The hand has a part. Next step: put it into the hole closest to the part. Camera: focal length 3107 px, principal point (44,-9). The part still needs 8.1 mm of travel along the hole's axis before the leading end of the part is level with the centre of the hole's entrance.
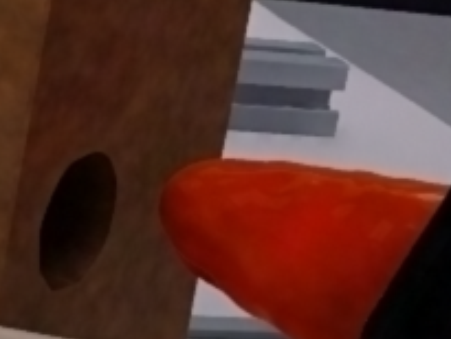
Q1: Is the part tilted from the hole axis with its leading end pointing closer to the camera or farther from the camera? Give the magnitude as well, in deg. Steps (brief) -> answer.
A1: If it were straight, the part would be seen about 65° from end-on
It's seen about 66° from end-on
Its rear end leans 66 - 65 = 1° farther from the camera, so its leading end points closer to the camera
Answer: closer, 1°

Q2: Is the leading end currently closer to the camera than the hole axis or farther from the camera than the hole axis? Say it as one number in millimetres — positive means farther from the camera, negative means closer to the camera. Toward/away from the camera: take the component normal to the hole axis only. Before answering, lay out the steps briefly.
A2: Leading end at (165,195), hole at (78,219)
Gap along the axis ≈ 8.1 mm
Pushed straight in, it lands at (112,176)
Its miss has a component of 17.2 px farther from the camera
Scale that way ≈ 3.45 px/mm
Offset = 17.2 / 3.45 = 5.0 mm
Answer: 5.0
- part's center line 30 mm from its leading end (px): (373,272)
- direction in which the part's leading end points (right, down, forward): [-0.84, -0.29, 0.46]
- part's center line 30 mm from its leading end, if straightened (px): (372,268)
